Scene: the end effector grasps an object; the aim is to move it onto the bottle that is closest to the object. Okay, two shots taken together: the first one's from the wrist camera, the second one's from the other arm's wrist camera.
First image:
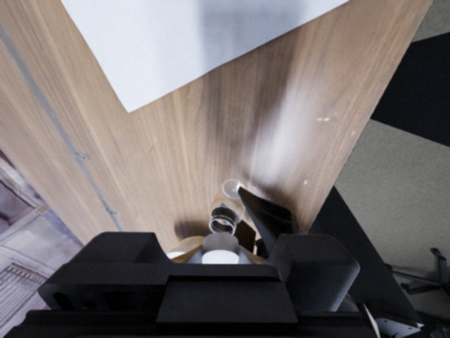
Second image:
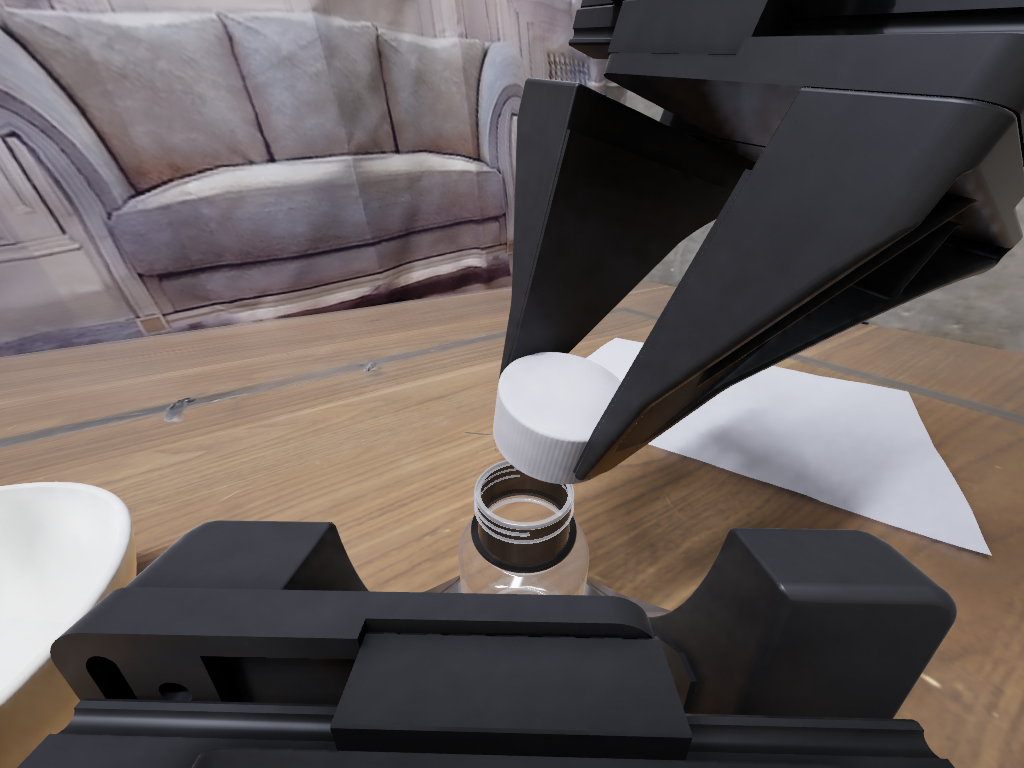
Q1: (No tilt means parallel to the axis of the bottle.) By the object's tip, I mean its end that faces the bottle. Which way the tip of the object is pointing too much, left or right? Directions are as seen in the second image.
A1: It points too much to the left.
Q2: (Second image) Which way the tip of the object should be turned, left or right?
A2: It should be turned to the right.
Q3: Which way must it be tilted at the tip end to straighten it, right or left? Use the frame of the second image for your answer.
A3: right
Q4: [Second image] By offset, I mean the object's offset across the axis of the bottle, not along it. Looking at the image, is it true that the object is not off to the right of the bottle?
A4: No
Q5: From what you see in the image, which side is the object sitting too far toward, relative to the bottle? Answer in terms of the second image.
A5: The right
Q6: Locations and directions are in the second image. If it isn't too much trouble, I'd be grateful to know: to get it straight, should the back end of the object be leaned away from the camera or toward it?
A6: Away
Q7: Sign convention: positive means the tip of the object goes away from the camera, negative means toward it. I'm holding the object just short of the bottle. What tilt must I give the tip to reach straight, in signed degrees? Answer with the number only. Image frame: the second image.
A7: -12.5
